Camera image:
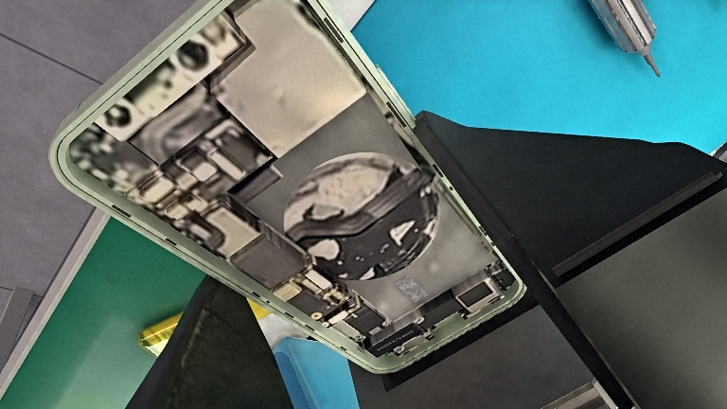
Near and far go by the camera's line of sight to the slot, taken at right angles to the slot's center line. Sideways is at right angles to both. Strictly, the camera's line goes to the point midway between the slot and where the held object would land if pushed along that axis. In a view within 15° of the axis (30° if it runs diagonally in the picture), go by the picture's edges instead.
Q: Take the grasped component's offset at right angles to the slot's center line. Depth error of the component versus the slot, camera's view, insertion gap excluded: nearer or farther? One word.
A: farther
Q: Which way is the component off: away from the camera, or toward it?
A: away
